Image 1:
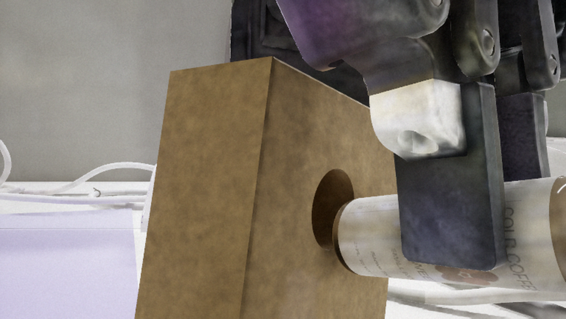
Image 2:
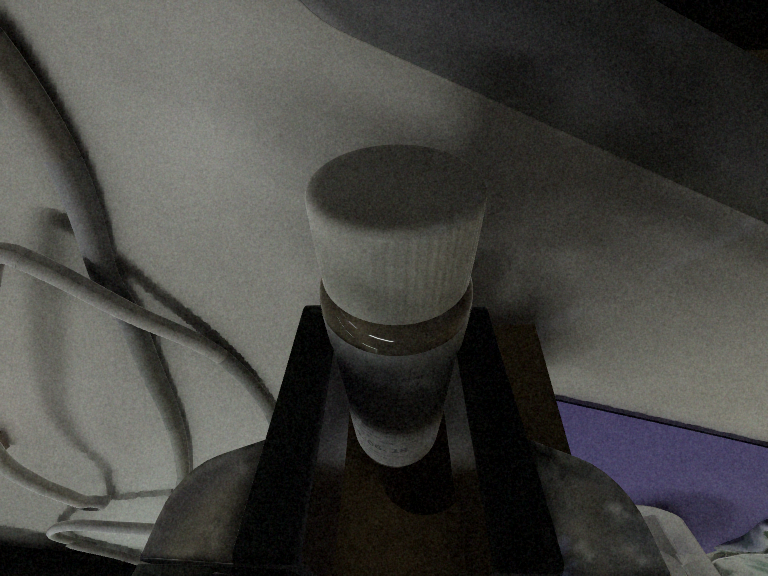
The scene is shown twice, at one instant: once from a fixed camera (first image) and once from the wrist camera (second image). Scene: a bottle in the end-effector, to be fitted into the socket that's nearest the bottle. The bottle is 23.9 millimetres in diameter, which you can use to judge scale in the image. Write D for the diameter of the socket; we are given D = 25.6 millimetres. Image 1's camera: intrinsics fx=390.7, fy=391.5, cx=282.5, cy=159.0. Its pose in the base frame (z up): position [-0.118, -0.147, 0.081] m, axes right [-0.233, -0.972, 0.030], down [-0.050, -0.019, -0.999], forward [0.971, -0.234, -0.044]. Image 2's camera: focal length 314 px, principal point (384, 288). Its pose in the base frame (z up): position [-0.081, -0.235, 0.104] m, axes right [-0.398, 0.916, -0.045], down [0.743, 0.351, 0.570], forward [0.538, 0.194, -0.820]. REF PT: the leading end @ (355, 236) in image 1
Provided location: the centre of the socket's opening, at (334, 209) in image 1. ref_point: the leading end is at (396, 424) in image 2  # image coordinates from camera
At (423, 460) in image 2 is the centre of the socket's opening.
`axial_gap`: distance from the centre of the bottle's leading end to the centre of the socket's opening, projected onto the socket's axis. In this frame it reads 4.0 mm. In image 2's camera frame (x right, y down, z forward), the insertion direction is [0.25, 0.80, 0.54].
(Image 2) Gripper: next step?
Swing the bottle's rear end 8 degrees left and 16 degrees farther from the camera, pivoting on its leading end. Shift the bottle 3.6 mm right and 10.8 mm closer to the camera. Then slide it straight in.
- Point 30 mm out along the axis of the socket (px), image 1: (431, 224)
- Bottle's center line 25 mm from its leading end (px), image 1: (424, 235)
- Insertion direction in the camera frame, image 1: [-0.78, -0.05, 0.62]
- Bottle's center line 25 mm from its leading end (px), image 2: (396, 386)
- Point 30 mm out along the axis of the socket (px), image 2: (399, 393)
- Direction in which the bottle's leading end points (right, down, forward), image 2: [0.03, 0.68, 0.73]
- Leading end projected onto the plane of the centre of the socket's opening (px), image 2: (399, 432)
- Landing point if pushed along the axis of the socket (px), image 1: (344, 234)
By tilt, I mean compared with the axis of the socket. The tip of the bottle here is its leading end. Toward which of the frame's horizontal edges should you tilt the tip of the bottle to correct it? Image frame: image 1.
Toward the top edge
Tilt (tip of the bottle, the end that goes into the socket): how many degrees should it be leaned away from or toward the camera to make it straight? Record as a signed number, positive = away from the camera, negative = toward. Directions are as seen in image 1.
-16°
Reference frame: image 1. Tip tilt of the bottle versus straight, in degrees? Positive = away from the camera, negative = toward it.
+16°
